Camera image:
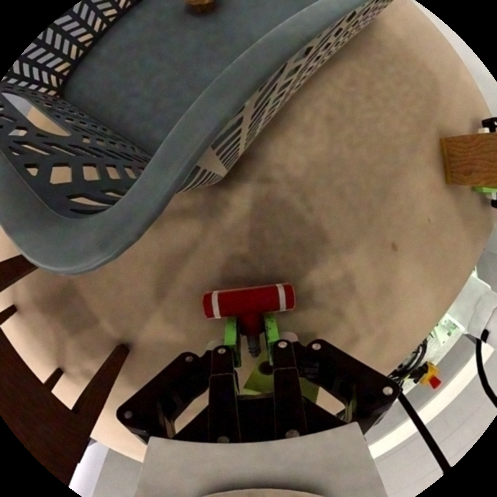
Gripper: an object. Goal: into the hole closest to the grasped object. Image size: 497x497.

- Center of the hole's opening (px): x=268, y=367
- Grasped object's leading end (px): x=255, y=356
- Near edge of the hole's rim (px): x=269, y=373
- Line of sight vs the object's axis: 58°
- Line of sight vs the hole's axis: 41°
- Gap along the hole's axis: 12.5 mm
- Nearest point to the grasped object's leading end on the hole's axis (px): x=267, y=357
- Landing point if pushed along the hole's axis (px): x=256, y=366
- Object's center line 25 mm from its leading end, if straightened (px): x=252, y=332
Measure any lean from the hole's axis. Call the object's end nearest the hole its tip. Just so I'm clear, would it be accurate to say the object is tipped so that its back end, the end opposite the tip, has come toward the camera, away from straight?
No
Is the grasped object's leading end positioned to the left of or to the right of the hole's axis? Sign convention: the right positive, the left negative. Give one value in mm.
-9.3
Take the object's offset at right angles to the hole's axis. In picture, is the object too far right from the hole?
No
